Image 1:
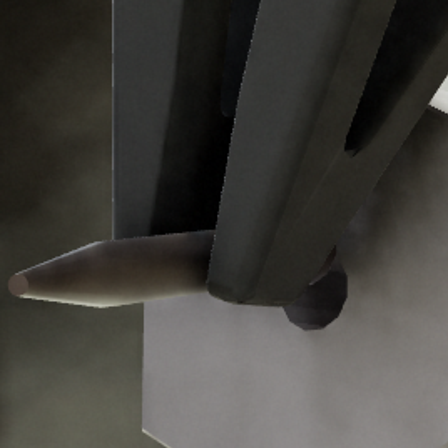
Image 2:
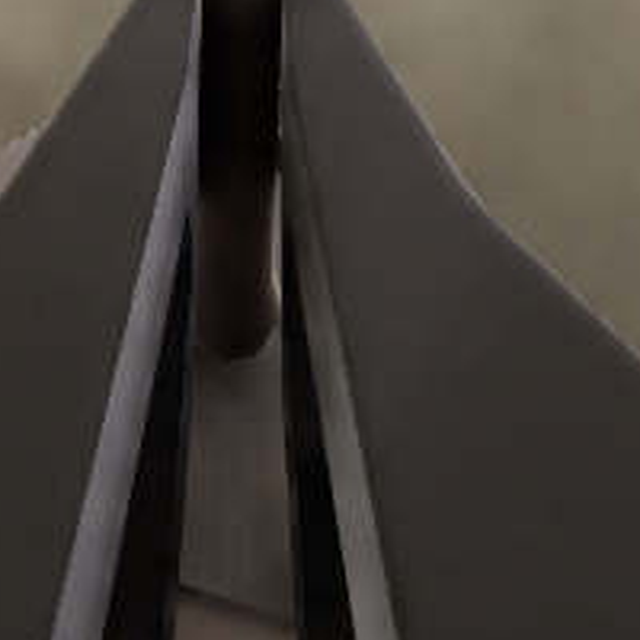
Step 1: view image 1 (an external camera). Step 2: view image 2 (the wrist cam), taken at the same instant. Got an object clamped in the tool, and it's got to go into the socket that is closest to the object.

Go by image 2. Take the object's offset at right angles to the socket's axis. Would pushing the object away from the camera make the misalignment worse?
No
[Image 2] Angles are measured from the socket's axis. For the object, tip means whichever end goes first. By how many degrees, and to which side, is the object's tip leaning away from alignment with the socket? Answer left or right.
16 degrees, right
